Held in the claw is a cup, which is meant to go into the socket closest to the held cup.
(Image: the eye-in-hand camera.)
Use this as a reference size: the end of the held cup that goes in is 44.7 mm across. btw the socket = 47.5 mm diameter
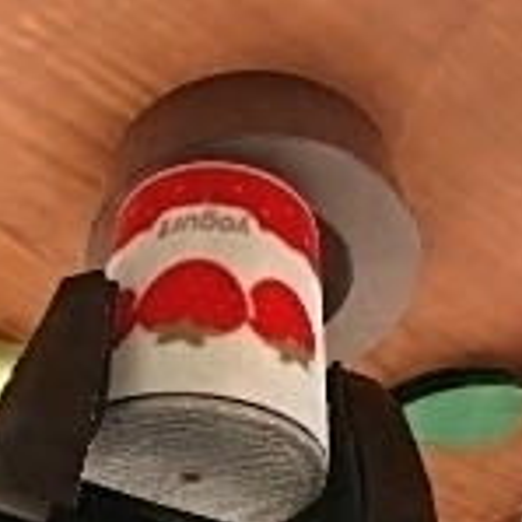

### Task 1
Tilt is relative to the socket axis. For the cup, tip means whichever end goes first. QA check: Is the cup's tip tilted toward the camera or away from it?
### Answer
The tip is tilted 4° toward the camera.

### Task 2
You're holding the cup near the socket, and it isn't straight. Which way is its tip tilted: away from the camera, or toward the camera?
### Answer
toward

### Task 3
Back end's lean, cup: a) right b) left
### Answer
b

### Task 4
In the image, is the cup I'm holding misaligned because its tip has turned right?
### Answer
Yes

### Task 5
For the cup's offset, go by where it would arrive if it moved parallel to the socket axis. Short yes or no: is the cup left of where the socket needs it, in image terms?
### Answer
Yes

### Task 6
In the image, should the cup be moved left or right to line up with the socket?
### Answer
Right

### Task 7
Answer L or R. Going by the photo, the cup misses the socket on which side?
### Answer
L

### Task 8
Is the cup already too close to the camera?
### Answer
Yes

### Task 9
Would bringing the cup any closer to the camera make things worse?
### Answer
Yes
